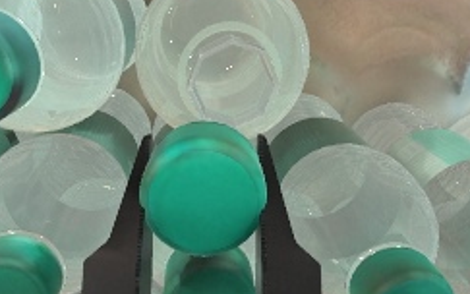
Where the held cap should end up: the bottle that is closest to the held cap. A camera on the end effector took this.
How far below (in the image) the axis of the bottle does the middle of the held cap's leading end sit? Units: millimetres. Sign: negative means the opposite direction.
21.5

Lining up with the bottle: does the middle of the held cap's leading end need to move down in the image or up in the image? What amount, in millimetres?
21.5 mm up

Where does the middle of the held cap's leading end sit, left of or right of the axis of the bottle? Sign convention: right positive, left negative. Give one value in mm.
-8.2

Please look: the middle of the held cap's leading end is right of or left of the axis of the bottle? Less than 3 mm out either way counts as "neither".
left

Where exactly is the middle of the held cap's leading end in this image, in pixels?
(204, 177)

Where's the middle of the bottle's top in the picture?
(233, 87)

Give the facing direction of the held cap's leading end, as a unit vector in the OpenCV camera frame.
[0.04, -0.39, 0.92]

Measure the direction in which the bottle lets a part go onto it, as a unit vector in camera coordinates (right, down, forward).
[-0.01, -0.39, 0.92]

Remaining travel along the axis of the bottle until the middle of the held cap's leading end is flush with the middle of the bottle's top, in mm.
Can't tell exactly when looking along the axis: probably 10 to 25 mm. A look from the side would settle it.

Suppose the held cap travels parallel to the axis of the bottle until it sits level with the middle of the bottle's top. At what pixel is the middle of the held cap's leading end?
(203, 161)

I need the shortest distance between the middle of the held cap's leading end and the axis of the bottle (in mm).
23.0
